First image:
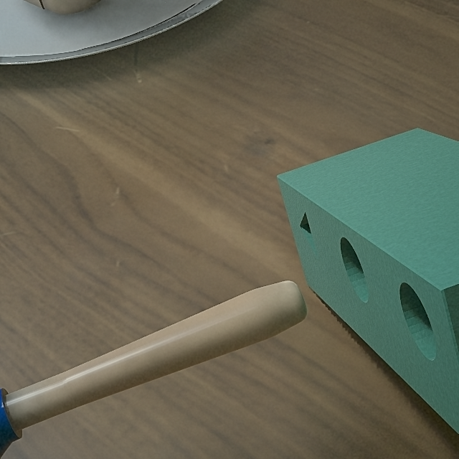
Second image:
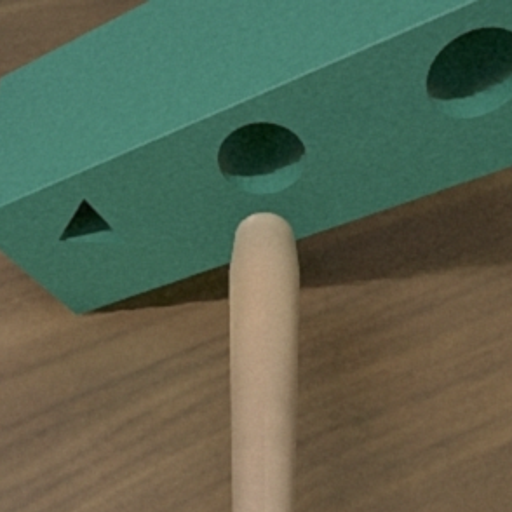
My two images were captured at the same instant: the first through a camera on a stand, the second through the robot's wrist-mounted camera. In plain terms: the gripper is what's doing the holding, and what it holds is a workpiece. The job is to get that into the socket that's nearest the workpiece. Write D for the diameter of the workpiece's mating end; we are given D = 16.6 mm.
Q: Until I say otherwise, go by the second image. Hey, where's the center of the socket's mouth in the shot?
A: [262, 160]
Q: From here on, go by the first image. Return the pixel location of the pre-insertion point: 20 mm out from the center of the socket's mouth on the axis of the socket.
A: [296, 290]
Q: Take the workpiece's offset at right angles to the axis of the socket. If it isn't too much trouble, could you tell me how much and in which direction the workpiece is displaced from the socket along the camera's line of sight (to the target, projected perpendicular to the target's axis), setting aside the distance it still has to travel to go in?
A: 3 mm away from the camera
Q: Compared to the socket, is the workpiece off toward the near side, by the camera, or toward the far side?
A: Toward the far side, 3 mm.
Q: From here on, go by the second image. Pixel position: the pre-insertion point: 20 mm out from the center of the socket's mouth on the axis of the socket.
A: [263, 218]
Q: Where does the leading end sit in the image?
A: [264, 225]
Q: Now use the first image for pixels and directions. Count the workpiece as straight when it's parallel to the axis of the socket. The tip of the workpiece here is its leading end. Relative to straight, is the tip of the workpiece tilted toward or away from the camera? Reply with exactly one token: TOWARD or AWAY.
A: TOWARD
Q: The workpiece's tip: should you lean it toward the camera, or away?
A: away
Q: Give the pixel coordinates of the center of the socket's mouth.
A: [354, 269]
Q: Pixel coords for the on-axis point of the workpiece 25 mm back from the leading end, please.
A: [230, 326]
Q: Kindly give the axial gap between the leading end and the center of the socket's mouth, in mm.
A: 19 mm
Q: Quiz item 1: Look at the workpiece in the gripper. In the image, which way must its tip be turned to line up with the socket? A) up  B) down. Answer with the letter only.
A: B
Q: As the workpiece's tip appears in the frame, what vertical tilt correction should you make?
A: Tip tilted down
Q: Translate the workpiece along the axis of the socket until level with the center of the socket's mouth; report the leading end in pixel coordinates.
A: [355, 278]
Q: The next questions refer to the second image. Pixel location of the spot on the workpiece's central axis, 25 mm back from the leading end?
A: [264, 312]
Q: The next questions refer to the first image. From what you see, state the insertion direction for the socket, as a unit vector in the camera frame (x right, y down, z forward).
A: [0.94, -0.32, 0.13]
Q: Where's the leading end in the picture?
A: [302, 297]
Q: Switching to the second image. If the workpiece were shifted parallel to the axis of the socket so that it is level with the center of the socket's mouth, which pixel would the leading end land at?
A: [263, 172]
